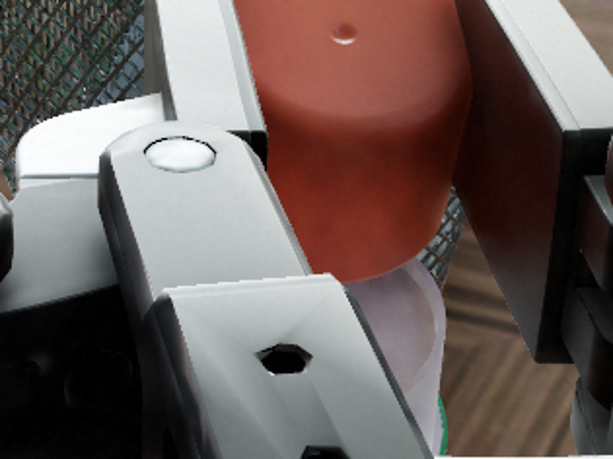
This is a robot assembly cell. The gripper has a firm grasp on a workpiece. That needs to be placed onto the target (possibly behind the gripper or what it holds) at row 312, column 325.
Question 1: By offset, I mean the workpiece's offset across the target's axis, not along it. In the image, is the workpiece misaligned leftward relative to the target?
Yes

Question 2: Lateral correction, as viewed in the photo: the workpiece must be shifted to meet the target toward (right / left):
Right

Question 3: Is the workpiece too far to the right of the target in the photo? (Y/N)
N

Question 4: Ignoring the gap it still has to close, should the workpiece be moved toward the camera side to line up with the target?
Yes

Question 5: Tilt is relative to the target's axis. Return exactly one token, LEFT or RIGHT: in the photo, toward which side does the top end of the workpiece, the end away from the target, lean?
RIGHT
